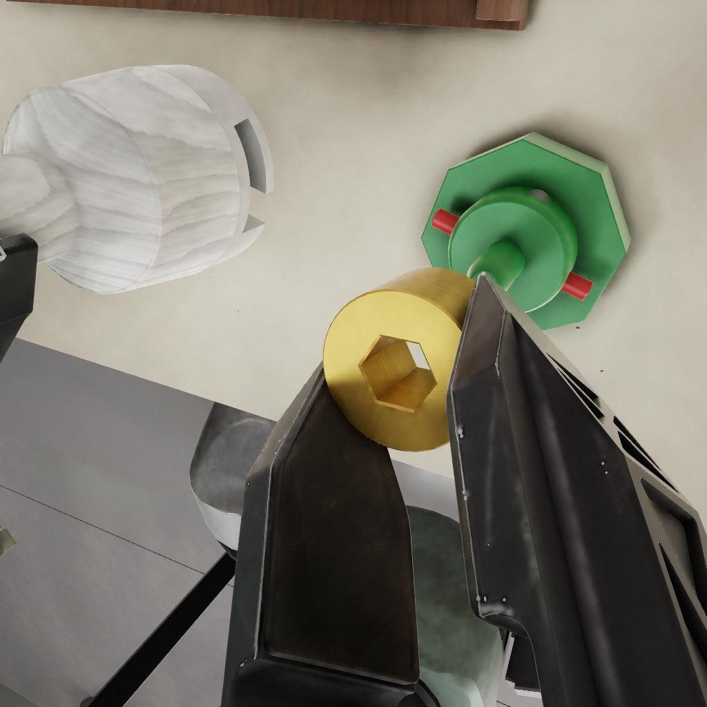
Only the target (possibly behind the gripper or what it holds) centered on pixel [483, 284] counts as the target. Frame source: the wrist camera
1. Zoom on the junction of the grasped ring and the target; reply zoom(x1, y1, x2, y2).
zoom(310, 240, 510, 440)
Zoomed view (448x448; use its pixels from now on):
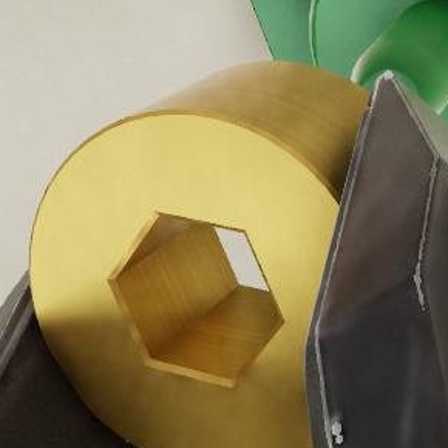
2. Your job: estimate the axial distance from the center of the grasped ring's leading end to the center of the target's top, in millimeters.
26 mm
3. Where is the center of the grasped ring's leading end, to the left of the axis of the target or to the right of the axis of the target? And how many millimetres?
Left, 1 mm
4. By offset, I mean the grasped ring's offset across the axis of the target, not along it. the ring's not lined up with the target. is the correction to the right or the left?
to the right
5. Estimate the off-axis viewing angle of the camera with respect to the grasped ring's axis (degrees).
27°
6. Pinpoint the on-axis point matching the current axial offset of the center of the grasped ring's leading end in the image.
(294, 211)
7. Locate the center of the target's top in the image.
(388, 98)
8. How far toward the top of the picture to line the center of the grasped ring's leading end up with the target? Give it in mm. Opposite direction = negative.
2
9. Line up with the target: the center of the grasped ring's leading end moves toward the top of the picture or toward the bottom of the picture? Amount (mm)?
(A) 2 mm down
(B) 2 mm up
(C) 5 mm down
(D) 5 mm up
B
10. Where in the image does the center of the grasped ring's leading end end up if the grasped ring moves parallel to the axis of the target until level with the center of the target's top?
(378, 113)
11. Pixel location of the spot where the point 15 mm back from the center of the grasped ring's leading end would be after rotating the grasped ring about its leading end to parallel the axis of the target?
(209, 314)
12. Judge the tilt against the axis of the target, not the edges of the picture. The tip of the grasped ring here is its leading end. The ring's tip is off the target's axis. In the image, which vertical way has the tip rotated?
Down
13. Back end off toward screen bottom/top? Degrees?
Toward screen top, 7°
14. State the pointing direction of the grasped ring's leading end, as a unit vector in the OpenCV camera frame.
[0.46, -0.30, 0.83]
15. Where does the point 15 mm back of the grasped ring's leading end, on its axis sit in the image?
(205, 290)
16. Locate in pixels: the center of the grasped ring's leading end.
(283, 227)
